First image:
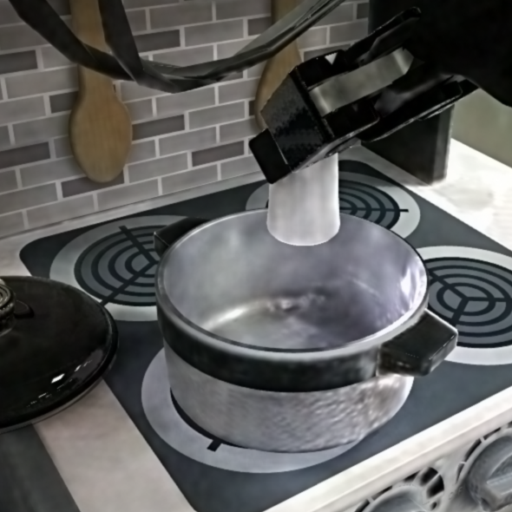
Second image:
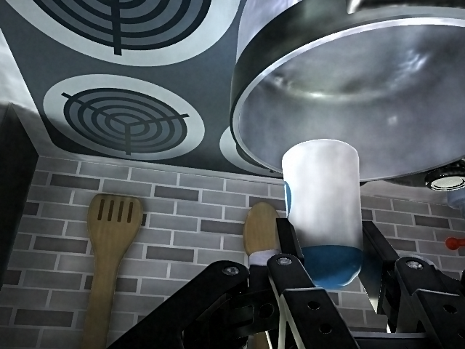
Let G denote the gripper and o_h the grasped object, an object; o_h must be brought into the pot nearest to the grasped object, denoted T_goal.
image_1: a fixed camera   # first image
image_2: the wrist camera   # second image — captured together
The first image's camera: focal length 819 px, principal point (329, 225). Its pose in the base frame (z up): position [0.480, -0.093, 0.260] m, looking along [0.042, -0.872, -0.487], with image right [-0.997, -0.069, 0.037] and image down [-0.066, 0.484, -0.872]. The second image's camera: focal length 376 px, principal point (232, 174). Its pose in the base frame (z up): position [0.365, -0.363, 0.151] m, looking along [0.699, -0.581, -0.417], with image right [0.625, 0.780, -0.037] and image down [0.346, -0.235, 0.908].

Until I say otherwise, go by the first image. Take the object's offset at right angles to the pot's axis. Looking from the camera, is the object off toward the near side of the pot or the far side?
Far side

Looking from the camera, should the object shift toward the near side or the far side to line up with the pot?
Near side

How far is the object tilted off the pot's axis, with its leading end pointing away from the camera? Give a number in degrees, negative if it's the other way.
0

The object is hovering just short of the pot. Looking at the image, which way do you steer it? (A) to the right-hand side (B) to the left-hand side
B

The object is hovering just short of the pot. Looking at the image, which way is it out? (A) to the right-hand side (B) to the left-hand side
A
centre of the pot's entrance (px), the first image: (293, 269)
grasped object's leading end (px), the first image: (303, 229)
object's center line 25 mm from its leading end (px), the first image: (304, 182)
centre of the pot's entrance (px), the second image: (369, 127)
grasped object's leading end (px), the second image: (319, 154)
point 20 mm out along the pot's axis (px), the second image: (375, 168)
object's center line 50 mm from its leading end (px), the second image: (327, 263)
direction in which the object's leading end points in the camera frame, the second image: [0.03, -0.91, 0.41]
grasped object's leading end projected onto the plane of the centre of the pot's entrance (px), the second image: (318, 141)
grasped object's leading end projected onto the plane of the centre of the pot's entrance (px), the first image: (303, 242)

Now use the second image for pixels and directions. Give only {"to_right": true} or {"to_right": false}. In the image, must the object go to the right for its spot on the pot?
{"to_right": true}

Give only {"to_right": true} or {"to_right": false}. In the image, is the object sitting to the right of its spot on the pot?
{"to_right": false}
